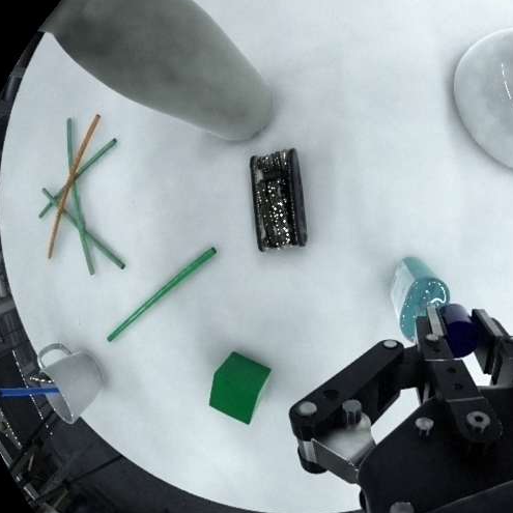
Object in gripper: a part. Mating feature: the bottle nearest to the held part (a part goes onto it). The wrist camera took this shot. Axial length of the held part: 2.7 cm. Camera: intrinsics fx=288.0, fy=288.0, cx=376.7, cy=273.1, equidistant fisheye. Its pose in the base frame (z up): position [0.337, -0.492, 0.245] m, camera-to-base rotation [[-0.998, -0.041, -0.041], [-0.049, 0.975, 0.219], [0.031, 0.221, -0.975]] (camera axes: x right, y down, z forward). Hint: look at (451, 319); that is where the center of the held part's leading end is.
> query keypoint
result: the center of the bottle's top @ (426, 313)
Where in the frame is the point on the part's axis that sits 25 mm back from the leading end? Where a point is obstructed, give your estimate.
(458, 339)
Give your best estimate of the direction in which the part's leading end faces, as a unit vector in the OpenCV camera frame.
[0.09, -0.27, 0.96]
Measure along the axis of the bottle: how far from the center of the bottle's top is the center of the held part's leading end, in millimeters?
20.3 mm
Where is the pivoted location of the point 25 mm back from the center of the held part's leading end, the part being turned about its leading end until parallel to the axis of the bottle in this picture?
(464, 337)
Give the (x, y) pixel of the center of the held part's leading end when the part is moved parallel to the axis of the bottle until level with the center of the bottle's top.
(443, 308)
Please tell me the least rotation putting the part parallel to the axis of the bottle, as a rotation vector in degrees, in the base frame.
[3, -7, 0]
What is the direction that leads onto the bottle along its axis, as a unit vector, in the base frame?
[0.00, 0.00, -1.00]
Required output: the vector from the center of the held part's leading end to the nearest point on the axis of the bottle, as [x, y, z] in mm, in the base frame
[11.8, 3.9, 0.0]
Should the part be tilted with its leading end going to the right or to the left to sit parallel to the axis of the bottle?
left
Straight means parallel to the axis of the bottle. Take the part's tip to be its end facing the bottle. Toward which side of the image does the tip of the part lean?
Right
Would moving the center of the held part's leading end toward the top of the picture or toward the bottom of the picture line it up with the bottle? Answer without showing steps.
down
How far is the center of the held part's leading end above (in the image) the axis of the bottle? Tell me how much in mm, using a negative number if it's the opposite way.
3.3
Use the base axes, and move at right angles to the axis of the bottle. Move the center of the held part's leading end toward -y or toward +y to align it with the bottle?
+y
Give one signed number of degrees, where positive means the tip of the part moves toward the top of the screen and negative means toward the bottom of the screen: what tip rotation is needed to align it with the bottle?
-3
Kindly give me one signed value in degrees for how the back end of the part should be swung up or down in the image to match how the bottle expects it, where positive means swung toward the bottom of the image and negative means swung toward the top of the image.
-3°
